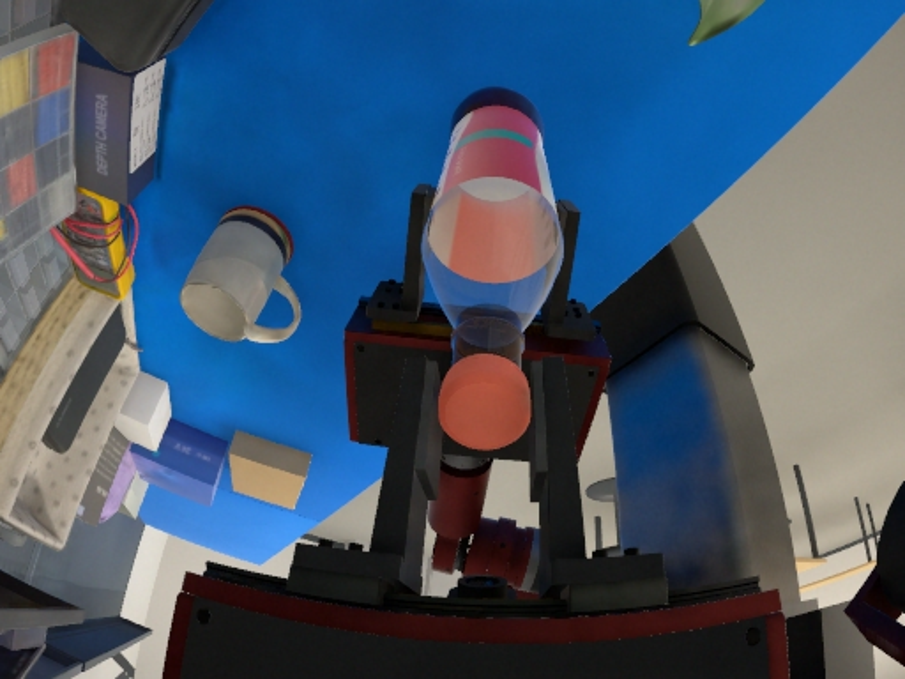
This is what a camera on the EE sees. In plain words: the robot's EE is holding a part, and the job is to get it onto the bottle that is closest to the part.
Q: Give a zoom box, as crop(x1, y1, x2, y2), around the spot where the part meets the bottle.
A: crop(400, 290, 580, 470)
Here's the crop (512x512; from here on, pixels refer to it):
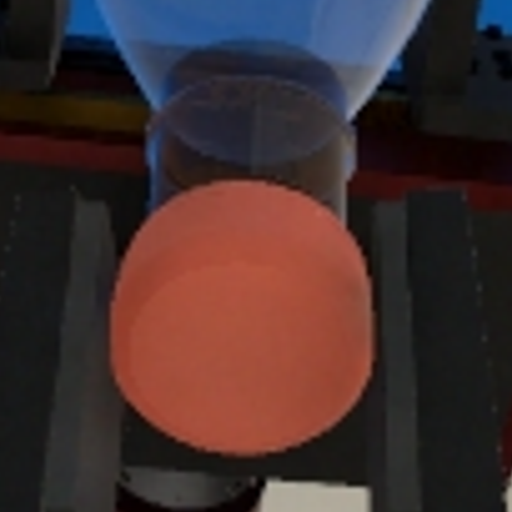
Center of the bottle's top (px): [246, 234]
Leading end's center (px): [244, 287]
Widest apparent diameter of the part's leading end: 246 px
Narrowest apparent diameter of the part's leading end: 208 px
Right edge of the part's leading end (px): [367, 294]
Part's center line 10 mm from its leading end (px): [241, 333]
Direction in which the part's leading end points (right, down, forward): [0.10, -0.42, 0.90]
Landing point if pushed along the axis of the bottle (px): [248, 214]
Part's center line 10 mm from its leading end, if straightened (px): [241, 359]
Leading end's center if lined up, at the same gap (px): [242, 306]

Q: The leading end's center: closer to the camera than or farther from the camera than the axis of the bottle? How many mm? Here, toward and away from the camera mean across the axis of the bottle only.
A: 4.3 mm closer

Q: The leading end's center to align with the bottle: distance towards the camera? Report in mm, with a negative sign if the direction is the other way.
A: -4.3

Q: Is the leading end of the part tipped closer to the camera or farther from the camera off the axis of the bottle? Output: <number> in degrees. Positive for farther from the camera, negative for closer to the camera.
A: +25

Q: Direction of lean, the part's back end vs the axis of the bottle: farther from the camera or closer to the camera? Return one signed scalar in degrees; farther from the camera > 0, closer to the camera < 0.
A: -25
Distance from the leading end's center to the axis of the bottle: 4.3 mm
